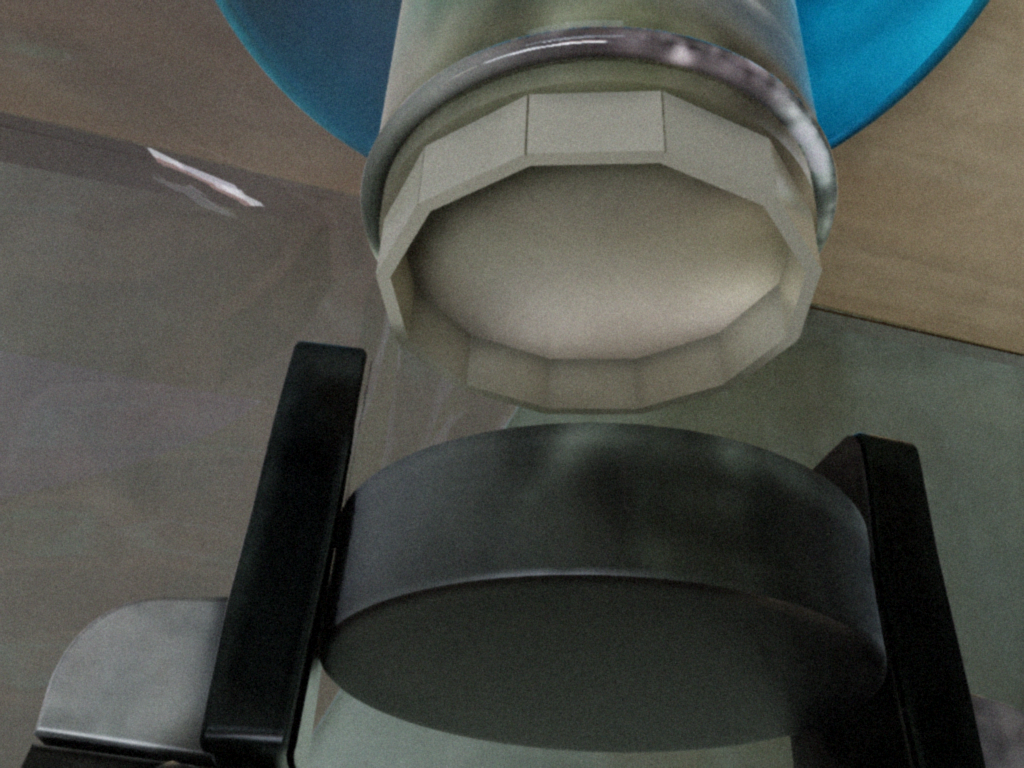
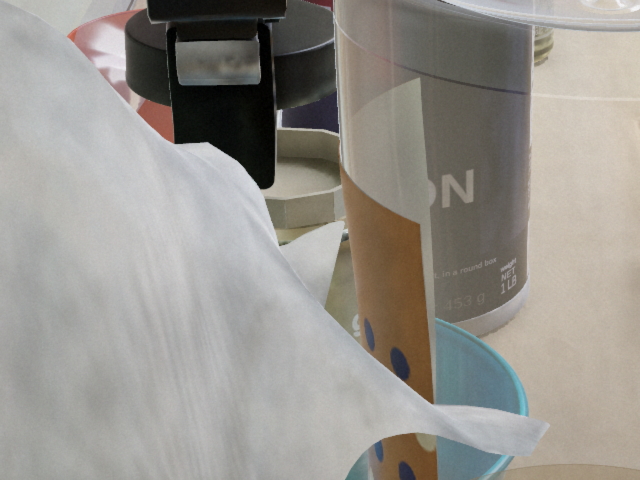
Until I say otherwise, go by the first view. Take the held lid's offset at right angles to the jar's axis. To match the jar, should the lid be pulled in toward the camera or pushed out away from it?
Pulled in

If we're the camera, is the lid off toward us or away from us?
away from us

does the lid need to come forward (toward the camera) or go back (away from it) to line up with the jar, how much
forward, 10.0 mm

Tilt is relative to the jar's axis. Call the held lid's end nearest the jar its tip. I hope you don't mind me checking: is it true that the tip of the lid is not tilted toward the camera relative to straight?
Yes
